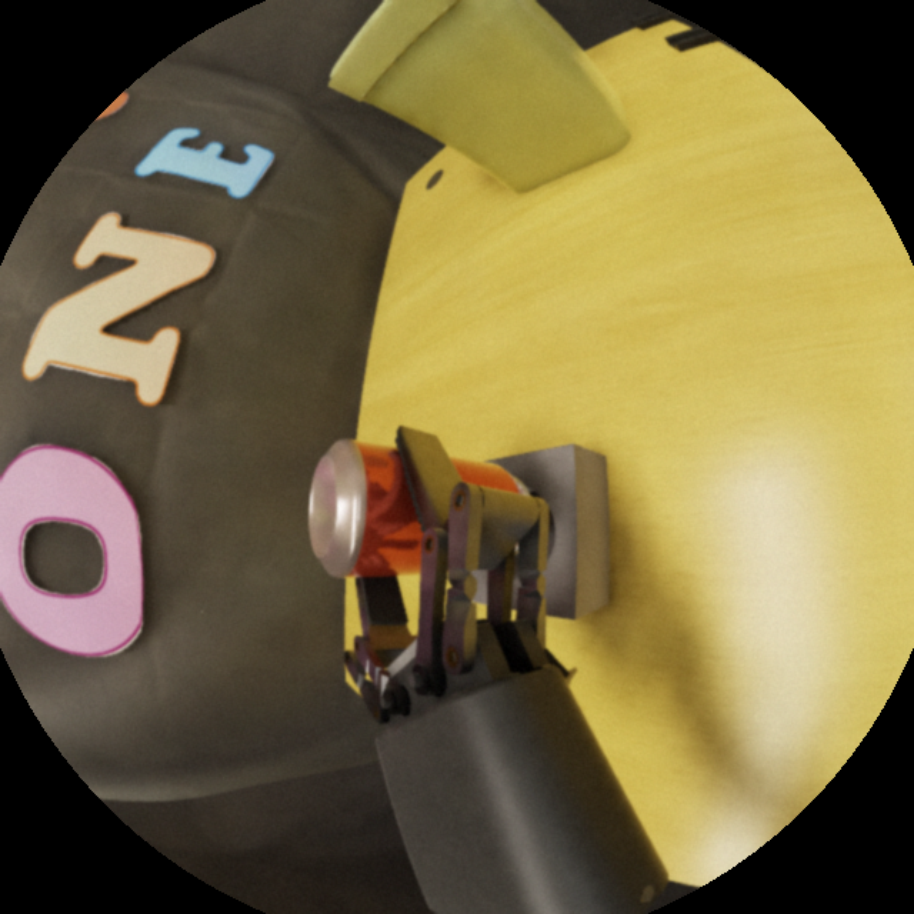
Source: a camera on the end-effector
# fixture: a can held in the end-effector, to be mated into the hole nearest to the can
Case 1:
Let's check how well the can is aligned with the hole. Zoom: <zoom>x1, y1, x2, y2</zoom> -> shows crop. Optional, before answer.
<zoom>240, 280, 680, 720</zoom>
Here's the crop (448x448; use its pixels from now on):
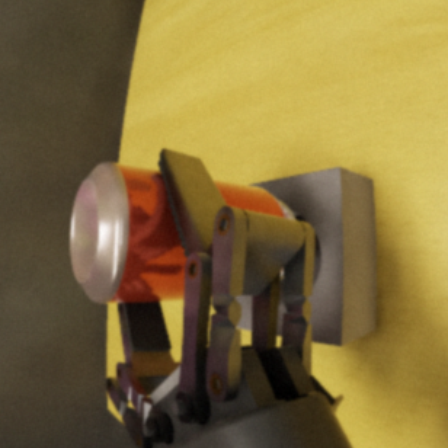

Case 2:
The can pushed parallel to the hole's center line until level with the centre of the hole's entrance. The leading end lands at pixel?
[291, 241]

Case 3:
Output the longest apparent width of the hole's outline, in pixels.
96

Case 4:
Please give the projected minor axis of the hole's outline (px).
75

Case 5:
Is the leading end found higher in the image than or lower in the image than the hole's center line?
higher

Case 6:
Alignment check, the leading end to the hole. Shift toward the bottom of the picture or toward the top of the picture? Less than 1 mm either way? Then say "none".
down

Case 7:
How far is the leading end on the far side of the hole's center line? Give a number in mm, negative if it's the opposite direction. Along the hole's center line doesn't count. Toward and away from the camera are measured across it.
-9.7

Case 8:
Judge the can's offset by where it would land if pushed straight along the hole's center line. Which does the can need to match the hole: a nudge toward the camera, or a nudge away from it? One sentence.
It needs a nudge away from the camera.

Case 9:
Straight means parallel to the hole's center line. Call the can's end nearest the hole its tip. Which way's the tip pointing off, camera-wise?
Toward the camera.

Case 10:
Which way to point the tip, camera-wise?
Away from the camera.

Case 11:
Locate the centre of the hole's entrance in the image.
[280, 258]

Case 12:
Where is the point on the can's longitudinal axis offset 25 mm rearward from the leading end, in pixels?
[236, 239]

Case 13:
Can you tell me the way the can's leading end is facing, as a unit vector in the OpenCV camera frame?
[0.79, 0.14, 0.60]

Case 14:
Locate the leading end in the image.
[266, 240]

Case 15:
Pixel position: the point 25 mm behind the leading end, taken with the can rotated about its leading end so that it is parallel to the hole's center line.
[238, 239]
